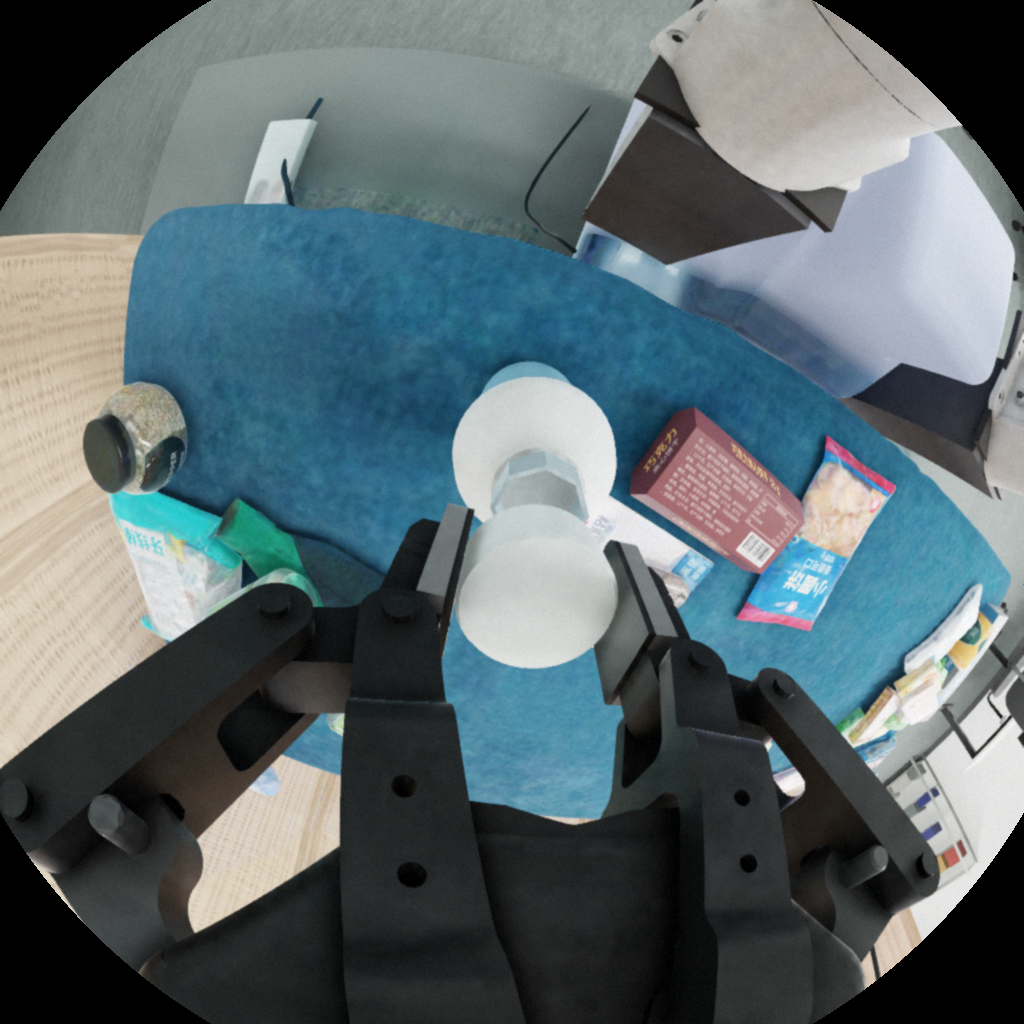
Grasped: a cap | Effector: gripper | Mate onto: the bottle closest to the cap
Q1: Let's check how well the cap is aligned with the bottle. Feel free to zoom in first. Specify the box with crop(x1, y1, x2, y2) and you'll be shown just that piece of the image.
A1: crop(430, 370, 720, 660)
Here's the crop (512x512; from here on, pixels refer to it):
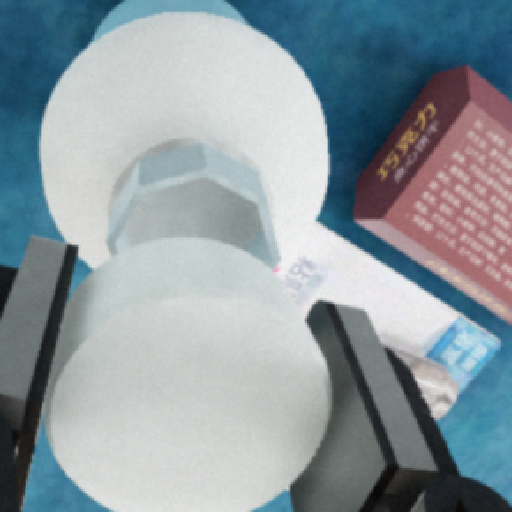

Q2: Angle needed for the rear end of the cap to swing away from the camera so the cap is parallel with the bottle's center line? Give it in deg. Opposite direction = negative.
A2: 6

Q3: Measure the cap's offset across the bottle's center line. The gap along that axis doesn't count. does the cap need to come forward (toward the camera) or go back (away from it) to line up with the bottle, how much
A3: forward, 3 mm

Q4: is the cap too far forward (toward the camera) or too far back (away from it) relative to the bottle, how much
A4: too far back, 3 mm

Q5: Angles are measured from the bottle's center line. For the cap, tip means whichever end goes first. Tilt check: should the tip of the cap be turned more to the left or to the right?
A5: right

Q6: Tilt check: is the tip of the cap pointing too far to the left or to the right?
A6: left
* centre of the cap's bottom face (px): (180, 356)
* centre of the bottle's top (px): (194, 251)
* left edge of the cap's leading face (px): (55, 366)
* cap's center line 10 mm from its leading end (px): (185, 393)
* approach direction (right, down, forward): [0.02, -0.45, 0.89]
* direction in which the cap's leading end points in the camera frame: [-0.03, -0.35, 0.93]
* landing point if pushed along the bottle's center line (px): (176, 268)
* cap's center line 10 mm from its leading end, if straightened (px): (182, 399)
